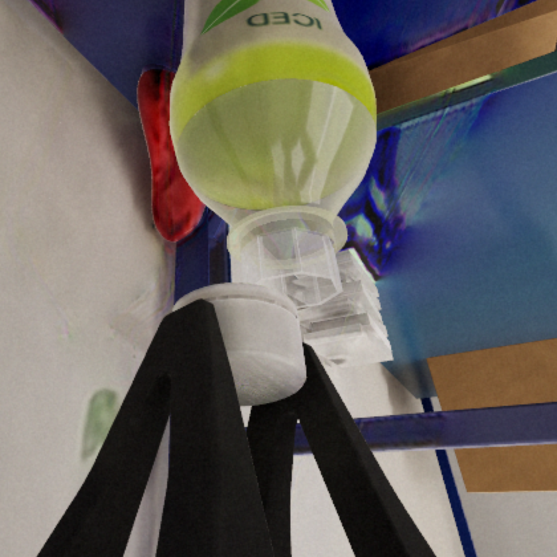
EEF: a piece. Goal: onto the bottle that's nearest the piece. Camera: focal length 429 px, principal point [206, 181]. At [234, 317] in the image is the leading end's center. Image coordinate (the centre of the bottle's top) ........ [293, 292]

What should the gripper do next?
Tilt the piece's back end 9° to the far side, pivoting on its leading end. Shift the piece 15.2 mm right. Then push it straight on.
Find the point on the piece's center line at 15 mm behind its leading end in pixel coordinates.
[236, 380]
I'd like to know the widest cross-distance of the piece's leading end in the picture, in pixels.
126 px
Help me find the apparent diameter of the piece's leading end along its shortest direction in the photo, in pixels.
63 px
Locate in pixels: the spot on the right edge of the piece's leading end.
[297, 313]
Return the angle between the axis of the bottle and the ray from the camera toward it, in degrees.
69°
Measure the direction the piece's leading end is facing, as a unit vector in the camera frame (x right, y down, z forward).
[0.01, -0.70, 0.72]
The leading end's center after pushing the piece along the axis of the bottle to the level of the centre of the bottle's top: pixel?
[232, 296]
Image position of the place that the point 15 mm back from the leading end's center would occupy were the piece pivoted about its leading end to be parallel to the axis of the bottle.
[237, 383]
